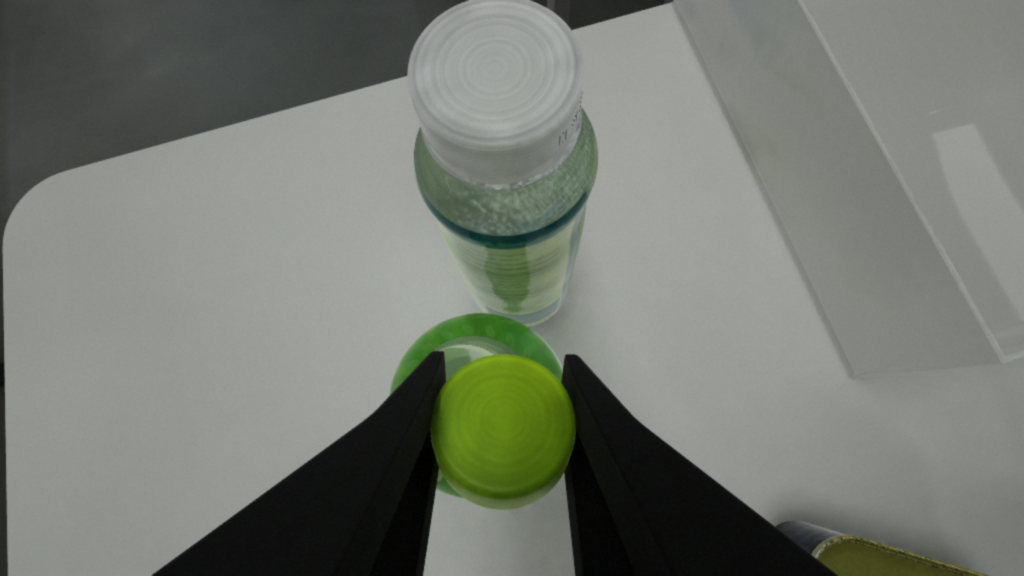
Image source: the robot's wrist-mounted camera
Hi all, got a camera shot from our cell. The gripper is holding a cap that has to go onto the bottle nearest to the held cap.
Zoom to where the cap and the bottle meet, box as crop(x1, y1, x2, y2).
crop(310, 206, 680, 576)
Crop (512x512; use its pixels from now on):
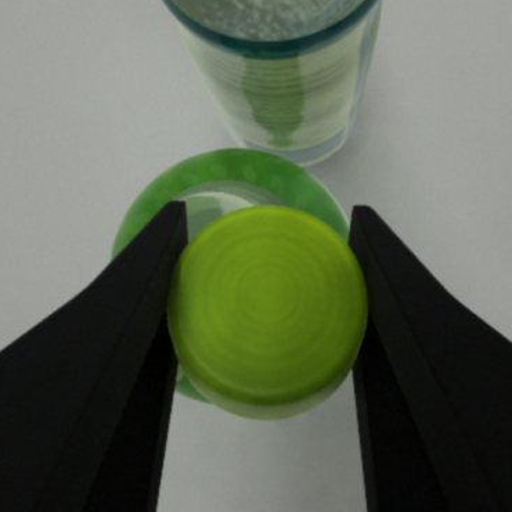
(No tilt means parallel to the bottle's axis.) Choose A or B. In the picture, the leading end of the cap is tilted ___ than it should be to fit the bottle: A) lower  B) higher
A
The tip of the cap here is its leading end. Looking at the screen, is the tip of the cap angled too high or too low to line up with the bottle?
Too low
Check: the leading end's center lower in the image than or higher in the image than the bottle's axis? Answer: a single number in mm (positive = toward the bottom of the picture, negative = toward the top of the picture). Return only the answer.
8
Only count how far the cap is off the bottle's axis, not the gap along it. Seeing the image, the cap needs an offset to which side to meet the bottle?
The left
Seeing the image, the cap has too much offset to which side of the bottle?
The right
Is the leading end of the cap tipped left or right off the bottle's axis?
left
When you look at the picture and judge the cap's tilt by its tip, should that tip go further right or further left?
The tip should go further right.
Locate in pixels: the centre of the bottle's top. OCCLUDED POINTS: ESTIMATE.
(199, 267)
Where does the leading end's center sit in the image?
(267, 317)
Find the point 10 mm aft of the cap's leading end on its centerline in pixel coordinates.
(267, 297)
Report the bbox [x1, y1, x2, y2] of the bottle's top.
[128, 195, 270, 342]
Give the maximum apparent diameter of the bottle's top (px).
147 px
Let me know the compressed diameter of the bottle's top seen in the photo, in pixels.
139 px
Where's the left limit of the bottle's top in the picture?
(128, 267)
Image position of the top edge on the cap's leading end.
(267, 229)
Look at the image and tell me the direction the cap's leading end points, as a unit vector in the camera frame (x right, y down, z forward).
[-0.02, 0.55, 0.84]
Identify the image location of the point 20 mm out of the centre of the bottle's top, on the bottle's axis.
(177, 264)
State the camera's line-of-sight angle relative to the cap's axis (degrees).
16°
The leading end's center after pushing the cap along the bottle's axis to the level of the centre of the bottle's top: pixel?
(271, 314)
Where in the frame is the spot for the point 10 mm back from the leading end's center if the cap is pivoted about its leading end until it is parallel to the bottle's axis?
(262, 321)
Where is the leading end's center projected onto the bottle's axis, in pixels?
(188, 265)
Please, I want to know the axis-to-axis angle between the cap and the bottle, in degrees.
19°
